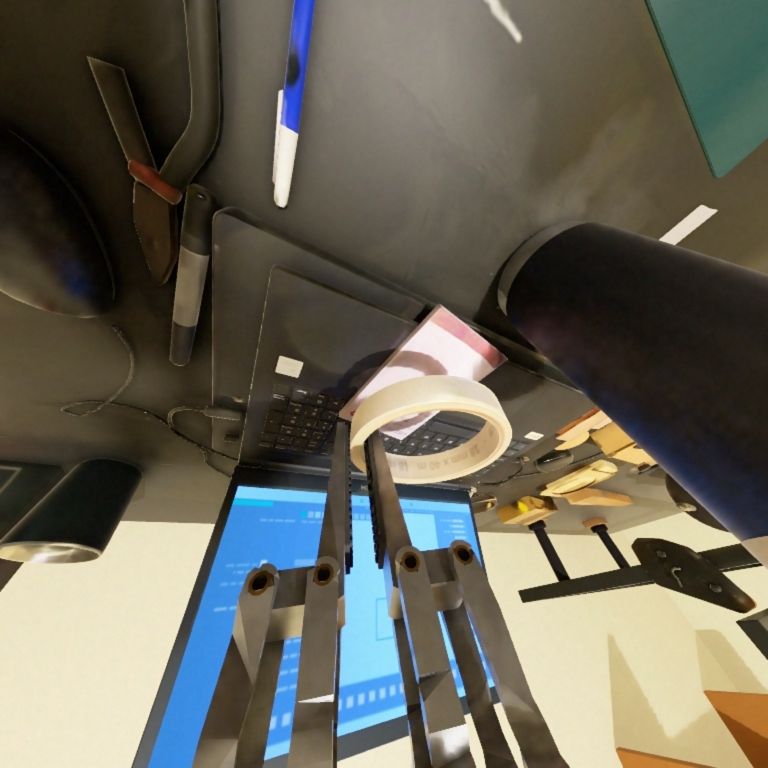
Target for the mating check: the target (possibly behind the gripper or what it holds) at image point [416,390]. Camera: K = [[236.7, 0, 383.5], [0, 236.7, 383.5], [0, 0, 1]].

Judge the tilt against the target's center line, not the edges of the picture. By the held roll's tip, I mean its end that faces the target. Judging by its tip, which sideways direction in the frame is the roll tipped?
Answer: Right
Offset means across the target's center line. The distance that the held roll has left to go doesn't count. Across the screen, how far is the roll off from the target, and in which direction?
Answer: 3 mm to the left
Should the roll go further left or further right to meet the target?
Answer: right
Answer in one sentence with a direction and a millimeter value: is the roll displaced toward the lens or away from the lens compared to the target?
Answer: It is displaced 25 mm toward the lens.
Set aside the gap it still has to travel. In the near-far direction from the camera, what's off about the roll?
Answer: It's too near the camera.
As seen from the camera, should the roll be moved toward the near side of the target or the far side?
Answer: far
